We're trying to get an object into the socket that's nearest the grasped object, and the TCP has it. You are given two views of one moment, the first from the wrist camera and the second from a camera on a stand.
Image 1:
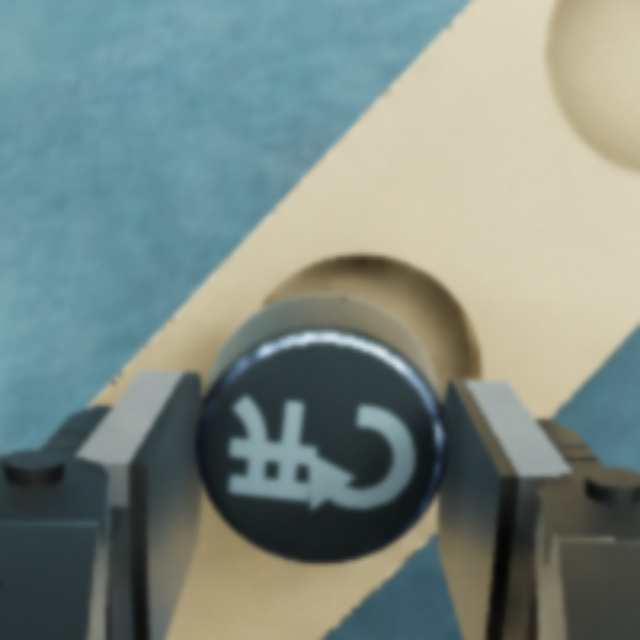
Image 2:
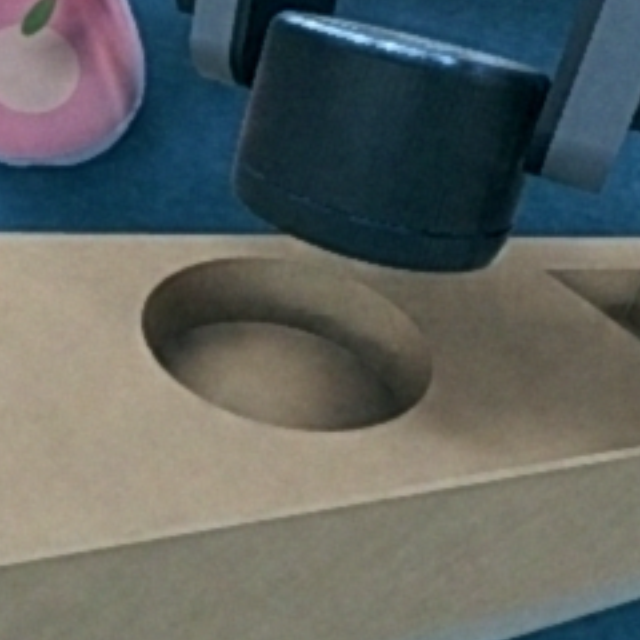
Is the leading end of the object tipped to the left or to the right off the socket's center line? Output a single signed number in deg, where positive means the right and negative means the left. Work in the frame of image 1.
+1

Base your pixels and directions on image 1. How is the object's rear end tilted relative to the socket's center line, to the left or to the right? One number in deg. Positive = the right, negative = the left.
-1

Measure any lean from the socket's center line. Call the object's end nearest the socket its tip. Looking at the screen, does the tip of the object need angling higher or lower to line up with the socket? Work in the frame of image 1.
Lower

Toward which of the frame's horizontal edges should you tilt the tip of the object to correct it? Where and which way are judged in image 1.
Toward the bottom edge

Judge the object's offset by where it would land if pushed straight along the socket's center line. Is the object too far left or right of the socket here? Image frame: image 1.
left

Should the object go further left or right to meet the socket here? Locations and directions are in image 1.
right
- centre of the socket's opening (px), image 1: (360,376)
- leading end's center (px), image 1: (322,406)
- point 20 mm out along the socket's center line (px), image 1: (366,408)
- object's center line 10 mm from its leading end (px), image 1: (322,430)
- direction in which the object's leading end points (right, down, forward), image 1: [0.04, -0.11, 0.99]
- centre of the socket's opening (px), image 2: (288,326)
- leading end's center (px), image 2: (364,210)
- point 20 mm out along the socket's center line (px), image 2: (321,179)
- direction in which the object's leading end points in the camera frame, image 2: [-0.21, 0.92, 0.32]
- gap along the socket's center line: 18.0 mm
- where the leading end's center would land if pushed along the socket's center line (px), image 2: (330,343)
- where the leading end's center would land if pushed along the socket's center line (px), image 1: (321,377)
